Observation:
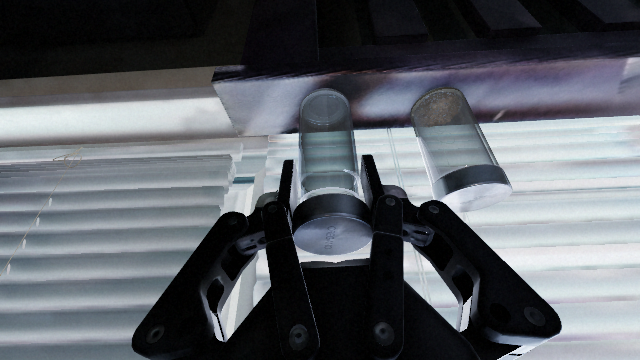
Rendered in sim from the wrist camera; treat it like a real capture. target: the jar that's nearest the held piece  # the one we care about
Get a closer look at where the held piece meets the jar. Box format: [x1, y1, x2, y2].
[270, 150, 390, 270]
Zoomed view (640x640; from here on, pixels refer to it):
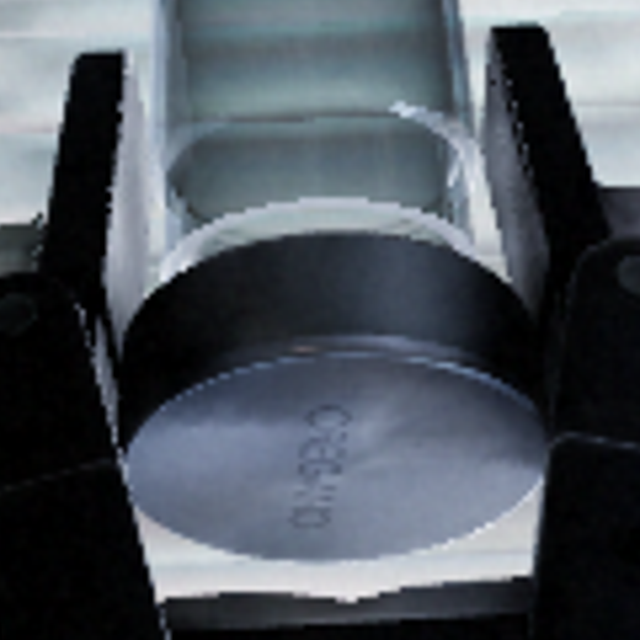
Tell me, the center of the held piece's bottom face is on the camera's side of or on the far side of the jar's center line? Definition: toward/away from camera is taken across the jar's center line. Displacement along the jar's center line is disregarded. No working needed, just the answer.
Camera's side
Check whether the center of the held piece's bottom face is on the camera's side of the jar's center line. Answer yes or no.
Yes
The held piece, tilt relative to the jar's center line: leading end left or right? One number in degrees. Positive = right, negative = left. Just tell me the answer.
0
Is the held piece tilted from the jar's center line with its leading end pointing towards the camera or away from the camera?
Away
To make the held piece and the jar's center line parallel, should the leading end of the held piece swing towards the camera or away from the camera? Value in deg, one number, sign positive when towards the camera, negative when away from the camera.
11
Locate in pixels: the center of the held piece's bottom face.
[327, 357]
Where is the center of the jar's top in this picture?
[319, 274]
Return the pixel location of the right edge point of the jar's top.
[477, 267]
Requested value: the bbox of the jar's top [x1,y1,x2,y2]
[163, 199, 478, 336]
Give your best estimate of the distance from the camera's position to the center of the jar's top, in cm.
15.7 cm
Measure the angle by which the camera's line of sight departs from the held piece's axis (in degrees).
57°
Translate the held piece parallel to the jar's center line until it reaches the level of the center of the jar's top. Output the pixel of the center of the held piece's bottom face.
[320, 226]
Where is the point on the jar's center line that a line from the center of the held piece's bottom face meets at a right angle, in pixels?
[325, 399]
